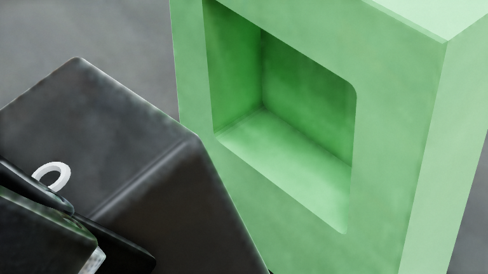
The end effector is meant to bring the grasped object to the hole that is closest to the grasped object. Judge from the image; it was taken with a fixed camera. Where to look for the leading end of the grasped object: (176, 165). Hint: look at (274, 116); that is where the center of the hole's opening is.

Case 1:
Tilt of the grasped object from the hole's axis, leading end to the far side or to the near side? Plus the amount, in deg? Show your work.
If it were straight, the grasped object would be seen about 66° from end-on
It's seen about 77° from end-on
Its back end leans 77 - 66 = 11° to the far side, so its leading end points to the near side
So: near side, 11°
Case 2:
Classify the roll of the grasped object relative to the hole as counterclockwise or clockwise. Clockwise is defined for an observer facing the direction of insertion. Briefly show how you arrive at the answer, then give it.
Across its leading end, its midline runs from (136, 90) to (209, 228)
Matched to the hole, that would run from (149, 100) to (198, 218)
So it's rolled about 11° counterclockwise
So: counterclockwise
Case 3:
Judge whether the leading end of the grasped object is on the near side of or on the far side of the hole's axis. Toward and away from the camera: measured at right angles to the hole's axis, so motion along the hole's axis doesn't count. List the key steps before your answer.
Leading end at (176, 165), hole at (274, 116)
Gap along the axis ≈ 46.1 mm
Pushed straight in, it lands at (272, 102)
Its miss has a component of 5.8 px to the near side
Scale that way ≈ 1.44 px/mm
Offset = 5.8 / 1.44 = 4.0 mm
So: near side
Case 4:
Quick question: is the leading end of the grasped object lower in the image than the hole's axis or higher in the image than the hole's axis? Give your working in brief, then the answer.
Leading end at (176, 165), hole at (274, 116)
Gap along the axis ≈ 46.1 mm
Pushed straight in, it lands at (272, 102)
Its miss has a component of 12.7 px toward the top of the picture
Scale that way ≈ 2.7 px/mm
Offset = 12.7 / 2.7 = 4.7 mm
So: higher
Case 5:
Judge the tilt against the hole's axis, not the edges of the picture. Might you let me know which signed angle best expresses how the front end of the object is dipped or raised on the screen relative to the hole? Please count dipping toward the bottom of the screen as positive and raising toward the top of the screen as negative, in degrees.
-6°
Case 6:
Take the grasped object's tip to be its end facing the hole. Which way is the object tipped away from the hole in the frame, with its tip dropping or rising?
rising
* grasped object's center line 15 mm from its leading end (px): (142, 193)
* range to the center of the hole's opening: 29.4 cm
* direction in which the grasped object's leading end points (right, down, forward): [0.73, -0.61, 0.31]
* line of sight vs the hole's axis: 58°
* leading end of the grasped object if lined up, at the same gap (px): (180, 179)
